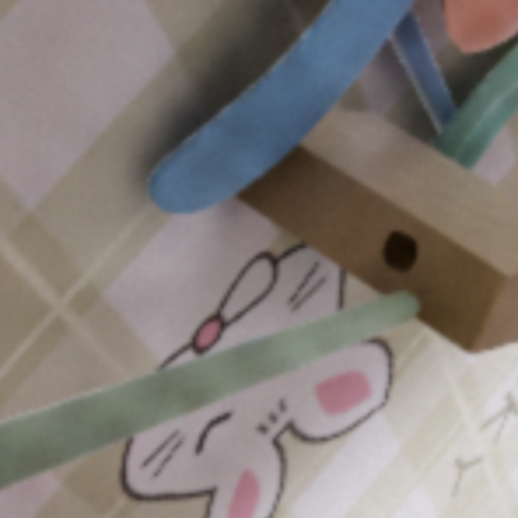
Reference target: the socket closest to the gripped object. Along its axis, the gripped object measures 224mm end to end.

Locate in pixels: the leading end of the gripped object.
x=407, y=305

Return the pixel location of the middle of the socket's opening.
x=400, y=251

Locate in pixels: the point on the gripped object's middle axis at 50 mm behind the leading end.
x=231, y=370

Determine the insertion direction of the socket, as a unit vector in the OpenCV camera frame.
[0.65, -0.14, 0.75]

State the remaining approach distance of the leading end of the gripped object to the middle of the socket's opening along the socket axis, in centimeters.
0.2 cm

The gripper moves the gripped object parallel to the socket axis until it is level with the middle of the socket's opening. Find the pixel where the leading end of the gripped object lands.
x=415, y=303

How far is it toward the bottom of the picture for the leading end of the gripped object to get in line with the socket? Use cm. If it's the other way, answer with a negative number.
-0.9

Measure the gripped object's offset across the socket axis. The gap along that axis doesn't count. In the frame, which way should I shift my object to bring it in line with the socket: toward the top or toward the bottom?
top

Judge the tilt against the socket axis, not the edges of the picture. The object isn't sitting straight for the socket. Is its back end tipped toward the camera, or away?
Toward

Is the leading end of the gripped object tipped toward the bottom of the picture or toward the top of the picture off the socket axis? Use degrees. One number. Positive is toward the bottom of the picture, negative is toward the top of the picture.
-4

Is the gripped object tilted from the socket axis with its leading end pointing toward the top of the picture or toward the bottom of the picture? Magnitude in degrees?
Up, 4 degrees
